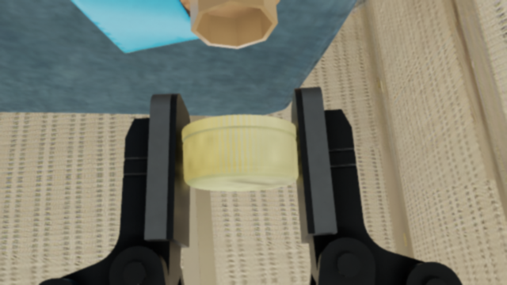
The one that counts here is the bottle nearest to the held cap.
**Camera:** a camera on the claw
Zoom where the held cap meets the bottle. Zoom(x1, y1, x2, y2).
zoom(80, 0, 350, 270)
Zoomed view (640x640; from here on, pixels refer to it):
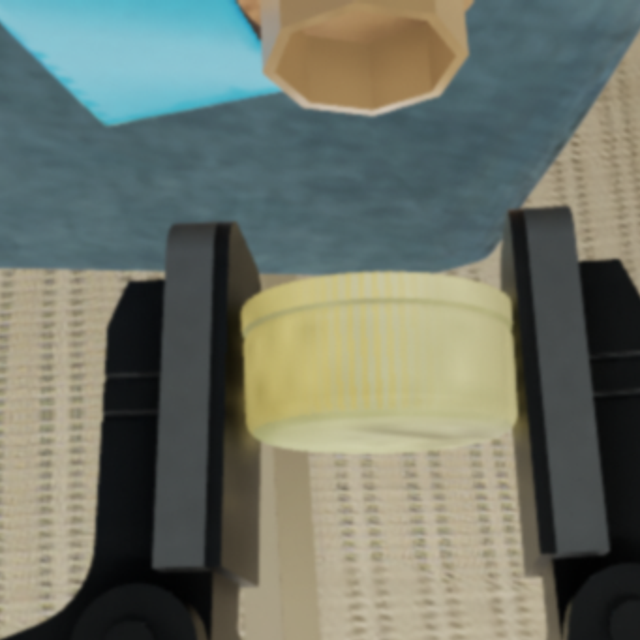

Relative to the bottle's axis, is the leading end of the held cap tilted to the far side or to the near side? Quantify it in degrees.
4° to the near side

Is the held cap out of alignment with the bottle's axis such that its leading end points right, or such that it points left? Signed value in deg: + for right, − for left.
2

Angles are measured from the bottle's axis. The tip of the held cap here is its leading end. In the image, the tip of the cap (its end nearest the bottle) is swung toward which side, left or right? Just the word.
right

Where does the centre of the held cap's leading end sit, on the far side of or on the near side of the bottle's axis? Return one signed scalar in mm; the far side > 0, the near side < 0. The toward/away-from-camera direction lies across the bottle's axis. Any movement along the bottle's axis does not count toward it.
0.1
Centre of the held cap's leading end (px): [377, 311]
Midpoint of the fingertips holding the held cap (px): [377, 297]
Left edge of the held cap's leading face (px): [242, 314]
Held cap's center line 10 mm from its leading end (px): [380, 398]
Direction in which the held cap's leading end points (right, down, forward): [-0.03, -0.97, 0.24]
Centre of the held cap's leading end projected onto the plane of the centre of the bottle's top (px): [363, 64]
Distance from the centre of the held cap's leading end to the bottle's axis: 0.3 mm
